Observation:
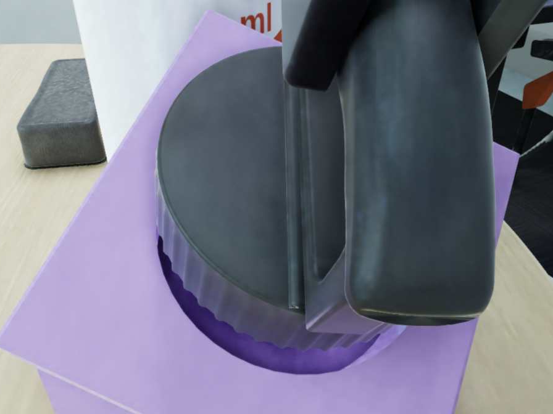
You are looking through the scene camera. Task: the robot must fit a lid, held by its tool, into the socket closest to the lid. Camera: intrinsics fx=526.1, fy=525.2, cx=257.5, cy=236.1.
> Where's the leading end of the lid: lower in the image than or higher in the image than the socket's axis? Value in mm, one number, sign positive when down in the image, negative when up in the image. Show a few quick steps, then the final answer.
Leading end at (300, 212), socket at (298, 230)
Gap along the axis ≈ 5.8 mm
Pushed straight in, it lands at (294, 221)
Its miss has a component of 8.6 px up in the image
Scale that way ≈ 3.71 px/mm
Offset = 8.6 / 3.71 = 2.3 mm
Answer: -2.3

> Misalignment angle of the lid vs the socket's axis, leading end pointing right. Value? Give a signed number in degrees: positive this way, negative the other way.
0

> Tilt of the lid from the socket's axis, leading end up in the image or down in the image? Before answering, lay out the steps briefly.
Leading end at (300, 212)
50 mm back along its center line: (376, 51)
If it were straight, that would be at (379, 84)
The difference has a component of 35.2 px up in the image
At about 5.3 px/mm, that's 35.2 / 5.3 = 6.6 mm
Its rear end leans asin(6.6 / 50) = 8° that way, so its leading end points down in the image
Answer: down

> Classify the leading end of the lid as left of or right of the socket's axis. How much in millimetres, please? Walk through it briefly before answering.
Leading end at (300, 212), socket at (298, 230)
Gap along the axis ≈ 5.8 mm
Pushed straight in, it lands at (294, 221)
Its miss has a component of 3.7 px left
Scale that way ≈ 3.91 px/mm
Offset = 3.7 / 3.91 = 0.9 mm
Answer: left, 0.9 mm
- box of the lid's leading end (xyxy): [156, 104, 434, 352]
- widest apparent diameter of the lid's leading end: 287 px
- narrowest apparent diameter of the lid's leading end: 238 px
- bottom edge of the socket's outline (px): (302, 374)
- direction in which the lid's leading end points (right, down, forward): [-0.17, 0.47, 0.87]
